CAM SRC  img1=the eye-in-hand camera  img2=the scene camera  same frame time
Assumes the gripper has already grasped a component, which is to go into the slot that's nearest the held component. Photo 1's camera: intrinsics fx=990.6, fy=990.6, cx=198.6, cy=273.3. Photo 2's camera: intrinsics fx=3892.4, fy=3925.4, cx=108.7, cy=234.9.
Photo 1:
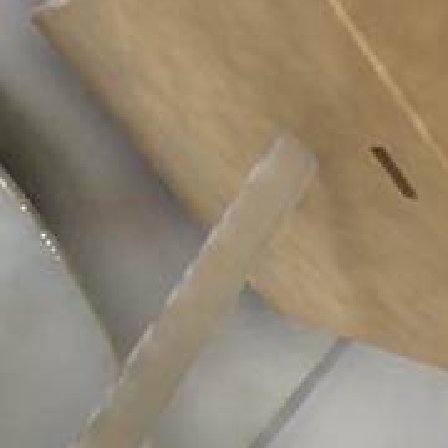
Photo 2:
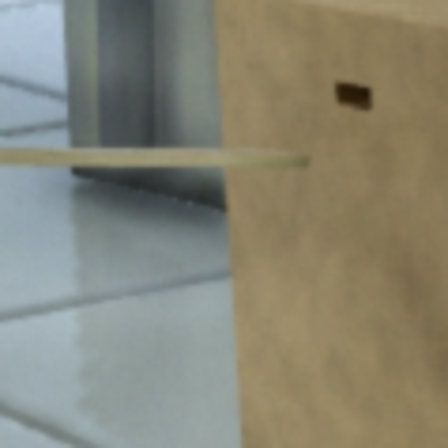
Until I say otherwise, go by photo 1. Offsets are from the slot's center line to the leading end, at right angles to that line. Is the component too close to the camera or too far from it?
Too far
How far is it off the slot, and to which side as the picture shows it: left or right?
8.0 mm to the left
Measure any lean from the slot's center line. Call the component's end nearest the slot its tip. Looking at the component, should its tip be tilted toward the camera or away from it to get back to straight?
toward
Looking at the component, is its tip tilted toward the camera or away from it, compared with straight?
away
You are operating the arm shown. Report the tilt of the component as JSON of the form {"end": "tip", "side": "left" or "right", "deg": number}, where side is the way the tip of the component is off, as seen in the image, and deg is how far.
{"end": "tip", "side": "left", "deg": 10}
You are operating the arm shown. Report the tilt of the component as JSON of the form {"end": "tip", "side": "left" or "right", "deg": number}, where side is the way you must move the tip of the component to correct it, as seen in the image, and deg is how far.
{"end": "tip", "side": "right", "deg": 10}
